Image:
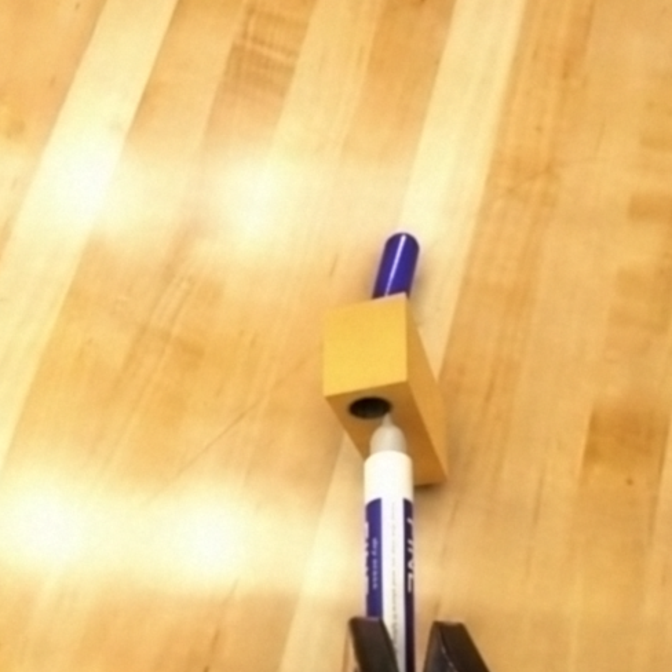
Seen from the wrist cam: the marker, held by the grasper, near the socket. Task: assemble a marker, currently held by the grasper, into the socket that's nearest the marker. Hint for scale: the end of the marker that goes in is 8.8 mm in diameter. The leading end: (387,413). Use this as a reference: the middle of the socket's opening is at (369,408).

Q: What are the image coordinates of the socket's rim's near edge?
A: (369,397)

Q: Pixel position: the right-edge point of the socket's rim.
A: (390,407)

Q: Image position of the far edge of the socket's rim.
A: (370,418)

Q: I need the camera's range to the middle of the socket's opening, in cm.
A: 20.7 cm

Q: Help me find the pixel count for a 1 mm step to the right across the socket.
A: 3.9

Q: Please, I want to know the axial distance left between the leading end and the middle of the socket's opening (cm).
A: 0.17

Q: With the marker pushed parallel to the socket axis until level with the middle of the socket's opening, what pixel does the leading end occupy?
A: (387,408)

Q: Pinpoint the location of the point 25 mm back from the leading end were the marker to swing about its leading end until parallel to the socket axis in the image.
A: (388,503)

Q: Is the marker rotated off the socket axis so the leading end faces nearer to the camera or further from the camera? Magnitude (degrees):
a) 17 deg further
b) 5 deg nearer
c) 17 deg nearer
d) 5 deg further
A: d

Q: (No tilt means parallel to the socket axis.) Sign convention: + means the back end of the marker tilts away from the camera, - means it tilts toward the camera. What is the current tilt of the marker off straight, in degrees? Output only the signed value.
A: -5
